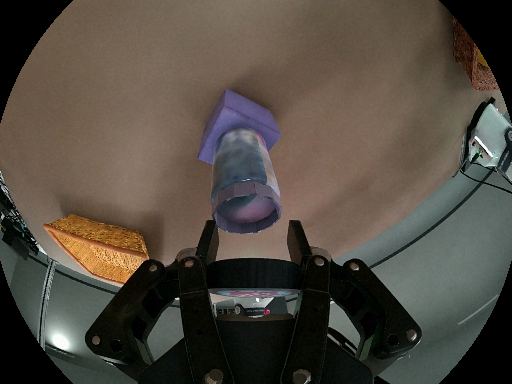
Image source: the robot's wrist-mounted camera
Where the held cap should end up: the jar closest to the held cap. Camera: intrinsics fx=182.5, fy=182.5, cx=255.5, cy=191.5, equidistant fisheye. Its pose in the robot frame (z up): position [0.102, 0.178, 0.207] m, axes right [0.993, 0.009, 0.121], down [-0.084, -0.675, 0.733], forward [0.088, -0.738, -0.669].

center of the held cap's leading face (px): (254, 270)
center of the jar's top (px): (247, 217)
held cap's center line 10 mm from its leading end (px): (253, 288)
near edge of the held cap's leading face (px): (251, 257)
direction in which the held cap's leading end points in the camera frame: [0.00, -0.79, 0.61]
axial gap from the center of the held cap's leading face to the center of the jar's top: 35.4 mm
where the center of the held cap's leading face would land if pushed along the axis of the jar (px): (247, 219)

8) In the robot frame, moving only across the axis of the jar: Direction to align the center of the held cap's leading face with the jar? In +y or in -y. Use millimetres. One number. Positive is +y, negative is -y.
2.5

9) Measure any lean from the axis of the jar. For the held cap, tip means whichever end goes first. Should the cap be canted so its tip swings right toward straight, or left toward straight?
Left

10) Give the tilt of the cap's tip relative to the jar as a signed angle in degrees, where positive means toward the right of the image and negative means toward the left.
+7.3°

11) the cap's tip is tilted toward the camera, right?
yes

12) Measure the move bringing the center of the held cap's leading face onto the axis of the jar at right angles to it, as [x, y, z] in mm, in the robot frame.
[0.0, 2.5, 0.0]

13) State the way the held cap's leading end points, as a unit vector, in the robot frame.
[0.12, 0.08, -0.99]

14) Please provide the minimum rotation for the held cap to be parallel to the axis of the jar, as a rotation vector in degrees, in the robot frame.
[-5, 7, 0]

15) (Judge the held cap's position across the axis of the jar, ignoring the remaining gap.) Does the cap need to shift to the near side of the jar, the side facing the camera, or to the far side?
near

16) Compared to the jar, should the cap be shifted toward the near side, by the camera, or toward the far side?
Toward the near side, 2.5 mm.
